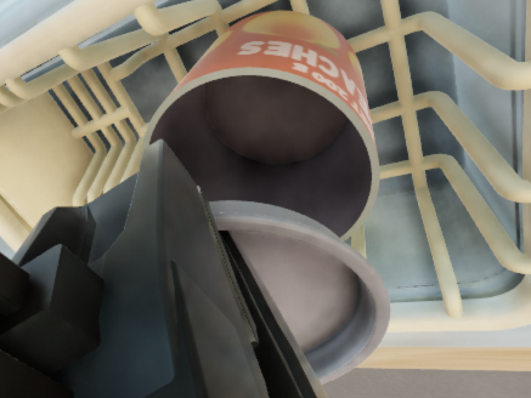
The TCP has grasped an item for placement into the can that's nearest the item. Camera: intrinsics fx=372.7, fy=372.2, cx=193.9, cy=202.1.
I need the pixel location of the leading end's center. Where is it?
(229, 297)
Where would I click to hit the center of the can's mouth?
(250, 183)
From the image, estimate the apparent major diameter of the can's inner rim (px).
226 px
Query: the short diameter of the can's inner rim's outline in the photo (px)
181 px
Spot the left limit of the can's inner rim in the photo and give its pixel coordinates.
(147, 156)
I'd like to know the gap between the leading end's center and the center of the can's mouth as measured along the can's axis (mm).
30 mm
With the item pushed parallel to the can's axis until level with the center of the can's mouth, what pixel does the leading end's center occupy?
(250, 216)
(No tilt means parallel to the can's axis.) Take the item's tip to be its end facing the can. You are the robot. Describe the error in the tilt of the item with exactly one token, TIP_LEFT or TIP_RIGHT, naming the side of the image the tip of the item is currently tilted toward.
TIP_LEFT
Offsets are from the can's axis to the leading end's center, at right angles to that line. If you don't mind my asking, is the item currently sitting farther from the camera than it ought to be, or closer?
farther
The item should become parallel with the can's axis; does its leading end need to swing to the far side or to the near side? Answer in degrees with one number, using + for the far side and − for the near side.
-3
